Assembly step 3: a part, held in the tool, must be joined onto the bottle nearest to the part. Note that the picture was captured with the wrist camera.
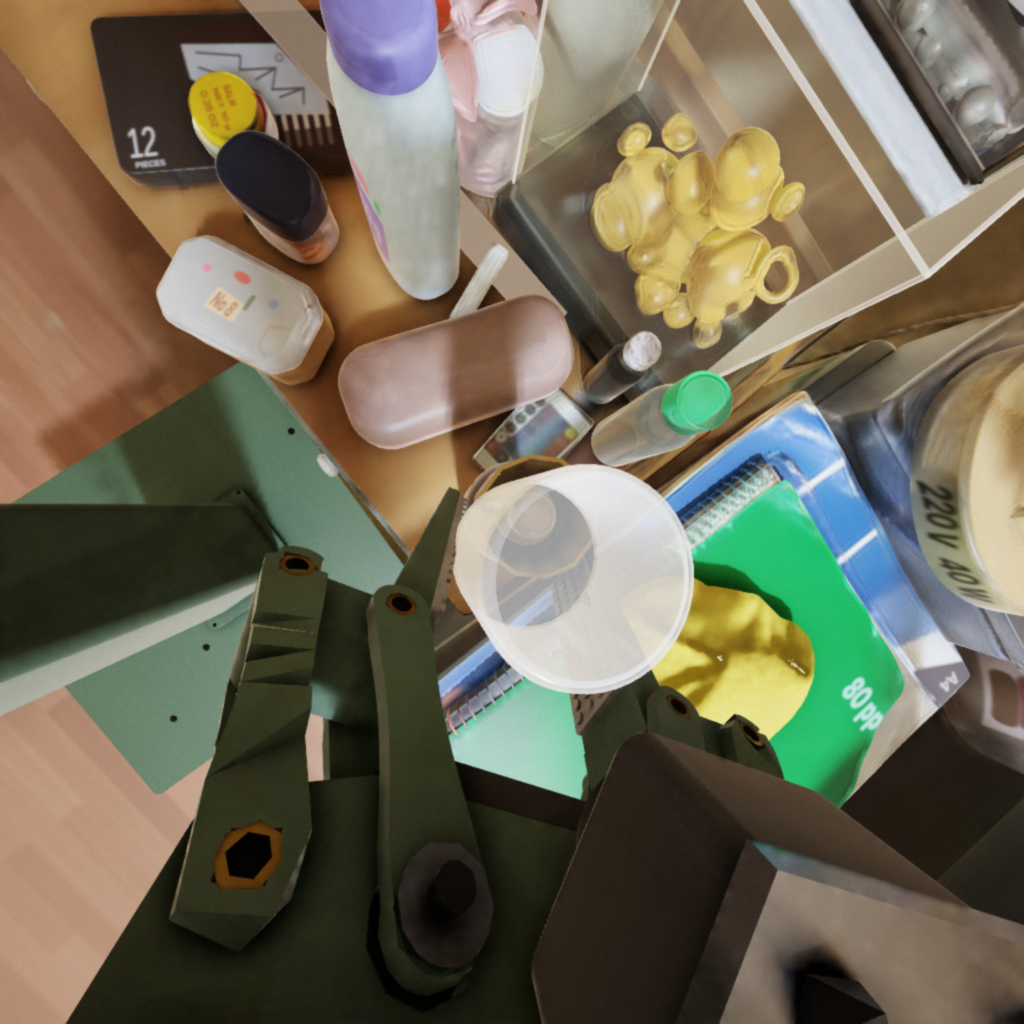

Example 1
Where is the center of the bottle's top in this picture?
(538, 516)

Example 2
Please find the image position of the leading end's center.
(526, 554)

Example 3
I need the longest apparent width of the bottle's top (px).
124

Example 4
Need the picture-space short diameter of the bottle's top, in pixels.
120

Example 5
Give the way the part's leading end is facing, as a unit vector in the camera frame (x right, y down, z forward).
[-0.21, 0.00, 0.98]

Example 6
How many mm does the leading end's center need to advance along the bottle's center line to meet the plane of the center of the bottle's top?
Hard to tell when looking along the axis: probably 0 to 11 mm. A side view would settle it.

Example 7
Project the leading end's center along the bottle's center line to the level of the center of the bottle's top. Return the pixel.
(524, 553)

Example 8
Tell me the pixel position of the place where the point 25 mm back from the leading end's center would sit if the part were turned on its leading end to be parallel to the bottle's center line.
(542, 566)

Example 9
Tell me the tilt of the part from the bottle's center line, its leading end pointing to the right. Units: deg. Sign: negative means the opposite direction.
-5

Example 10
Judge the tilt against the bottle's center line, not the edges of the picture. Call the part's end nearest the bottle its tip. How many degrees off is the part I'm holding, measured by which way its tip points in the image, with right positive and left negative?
-5°

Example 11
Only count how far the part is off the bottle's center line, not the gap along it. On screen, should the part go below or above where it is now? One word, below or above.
above

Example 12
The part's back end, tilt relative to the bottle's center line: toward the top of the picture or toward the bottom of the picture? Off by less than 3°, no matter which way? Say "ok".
ok

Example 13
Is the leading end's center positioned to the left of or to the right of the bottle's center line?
Left
